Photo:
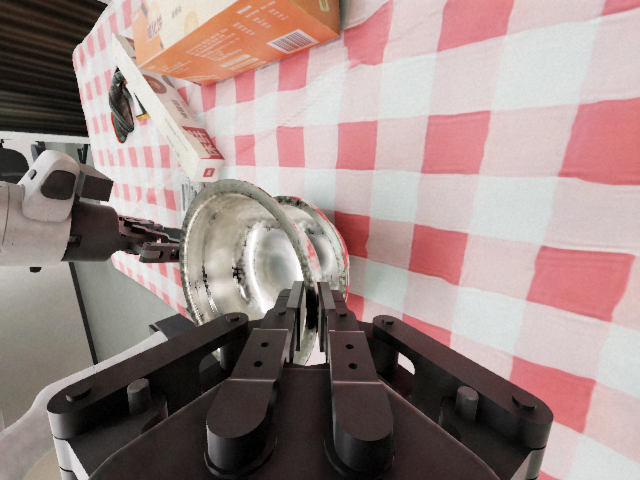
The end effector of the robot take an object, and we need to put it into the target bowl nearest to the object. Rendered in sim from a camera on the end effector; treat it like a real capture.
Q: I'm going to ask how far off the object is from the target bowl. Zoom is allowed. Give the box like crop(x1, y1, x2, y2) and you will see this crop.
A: crop(130, 70, 480, 420)
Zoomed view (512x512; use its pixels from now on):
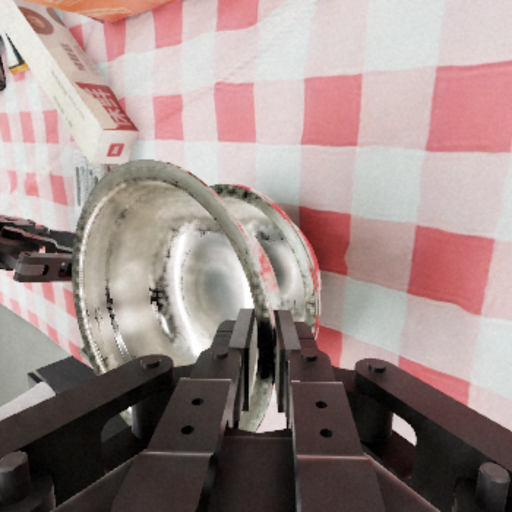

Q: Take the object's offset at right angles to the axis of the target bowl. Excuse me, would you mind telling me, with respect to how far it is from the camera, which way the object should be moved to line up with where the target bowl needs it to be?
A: Farther from the camera

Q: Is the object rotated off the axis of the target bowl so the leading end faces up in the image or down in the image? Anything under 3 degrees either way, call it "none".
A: none

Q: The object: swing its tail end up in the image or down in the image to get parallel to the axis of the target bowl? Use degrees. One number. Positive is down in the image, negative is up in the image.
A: 1.6

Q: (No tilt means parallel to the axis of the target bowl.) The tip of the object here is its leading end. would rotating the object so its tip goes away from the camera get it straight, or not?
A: no

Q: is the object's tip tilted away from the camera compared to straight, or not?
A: yes

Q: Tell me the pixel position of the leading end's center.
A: (220, 291)

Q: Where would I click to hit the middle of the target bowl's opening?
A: (231, 286)

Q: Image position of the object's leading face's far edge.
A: (179, 306)

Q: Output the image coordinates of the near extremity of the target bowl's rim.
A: (298, 261)

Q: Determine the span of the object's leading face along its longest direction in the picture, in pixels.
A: 136 px

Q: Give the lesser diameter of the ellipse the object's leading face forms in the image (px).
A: 96 px

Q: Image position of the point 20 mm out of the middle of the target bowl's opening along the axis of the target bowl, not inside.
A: (208, 295)

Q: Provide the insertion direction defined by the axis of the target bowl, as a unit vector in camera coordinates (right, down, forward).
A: [0.63, -0.19, 0.75]

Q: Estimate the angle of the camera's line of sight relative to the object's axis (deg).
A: 46.2 degrees

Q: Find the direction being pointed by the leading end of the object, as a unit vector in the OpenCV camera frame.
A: [0.58, -0.14, 0.80]

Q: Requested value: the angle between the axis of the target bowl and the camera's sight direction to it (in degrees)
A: 49.5 degrees

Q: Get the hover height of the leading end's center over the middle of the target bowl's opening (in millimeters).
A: 36.2 mm

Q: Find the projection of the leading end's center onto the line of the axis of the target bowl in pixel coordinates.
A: (186, 303)

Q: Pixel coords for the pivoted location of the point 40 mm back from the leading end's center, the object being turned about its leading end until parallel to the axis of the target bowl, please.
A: (155, 316)
